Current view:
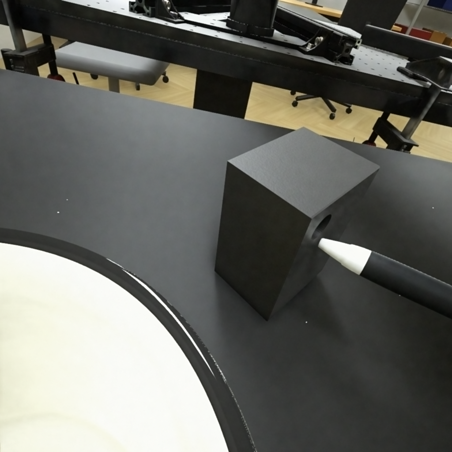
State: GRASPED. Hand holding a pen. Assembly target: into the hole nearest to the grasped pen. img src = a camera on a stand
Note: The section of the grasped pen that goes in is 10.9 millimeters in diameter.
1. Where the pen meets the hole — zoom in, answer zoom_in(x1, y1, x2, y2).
zoom_in(270, 210, 410, 350)
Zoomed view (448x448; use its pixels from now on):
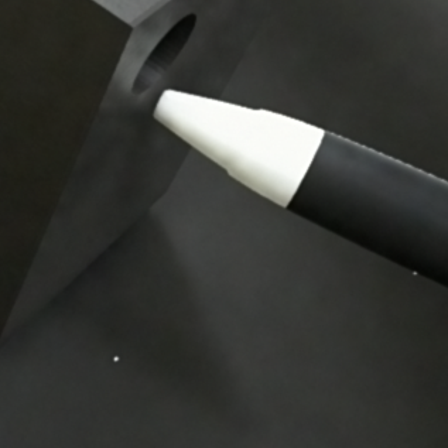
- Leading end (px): (159, 102)
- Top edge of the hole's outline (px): (195, 14)
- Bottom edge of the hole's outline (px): (133, 95)
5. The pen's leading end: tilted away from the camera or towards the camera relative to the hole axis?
Towards
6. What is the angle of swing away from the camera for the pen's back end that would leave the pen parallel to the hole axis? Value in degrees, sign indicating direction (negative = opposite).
-6
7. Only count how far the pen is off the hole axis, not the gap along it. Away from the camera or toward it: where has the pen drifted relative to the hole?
Away from it
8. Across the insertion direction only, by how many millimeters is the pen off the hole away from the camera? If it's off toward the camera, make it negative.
+8.0 mm
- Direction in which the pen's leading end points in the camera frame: [-0.83, -0.41, 0.38]
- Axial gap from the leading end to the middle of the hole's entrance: 1.4 mm
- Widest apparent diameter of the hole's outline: 102 px
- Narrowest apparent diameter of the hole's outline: 23 px
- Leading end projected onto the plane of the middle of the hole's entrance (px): (150, 96)
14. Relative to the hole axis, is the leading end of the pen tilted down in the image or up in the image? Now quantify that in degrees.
11° down
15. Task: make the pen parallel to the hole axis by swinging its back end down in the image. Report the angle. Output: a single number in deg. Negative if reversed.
11
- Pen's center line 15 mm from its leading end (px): (276, 156)
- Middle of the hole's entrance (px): (164, 55)
